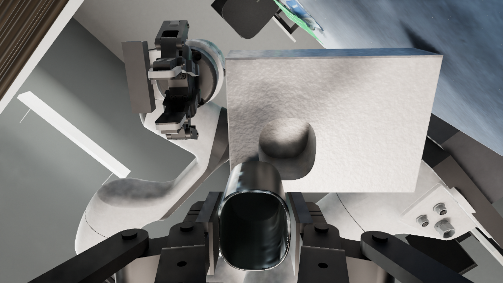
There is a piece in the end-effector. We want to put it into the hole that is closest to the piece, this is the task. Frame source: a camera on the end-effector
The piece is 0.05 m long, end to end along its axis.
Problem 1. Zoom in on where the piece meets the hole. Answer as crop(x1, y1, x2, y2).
crop(130, 33, 380, 283)
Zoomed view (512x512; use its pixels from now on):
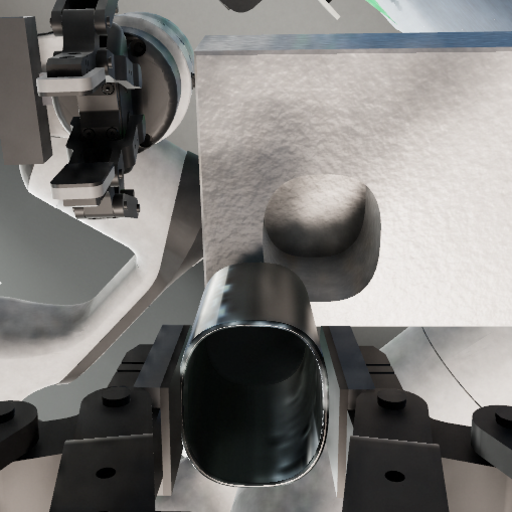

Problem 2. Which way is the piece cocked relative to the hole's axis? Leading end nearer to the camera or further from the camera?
Further

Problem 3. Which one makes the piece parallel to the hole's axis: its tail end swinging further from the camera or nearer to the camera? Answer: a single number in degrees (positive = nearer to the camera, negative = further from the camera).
-11

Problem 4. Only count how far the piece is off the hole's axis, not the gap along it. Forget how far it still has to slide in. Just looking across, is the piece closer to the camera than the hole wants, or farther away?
farther away

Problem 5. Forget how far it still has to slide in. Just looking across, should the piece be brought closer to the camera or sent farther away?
closer
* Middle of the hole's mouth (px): [321, 240]
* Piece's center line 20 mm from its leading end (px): [254, 352]
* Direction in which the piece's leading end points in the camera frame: [0.02, -0.19, 0.98]
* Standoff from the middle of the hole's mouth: 6.0 mm
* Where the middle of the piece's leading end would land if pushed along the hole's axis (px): [256, 313]
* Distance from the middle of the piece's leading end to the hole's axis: 29.7 mm
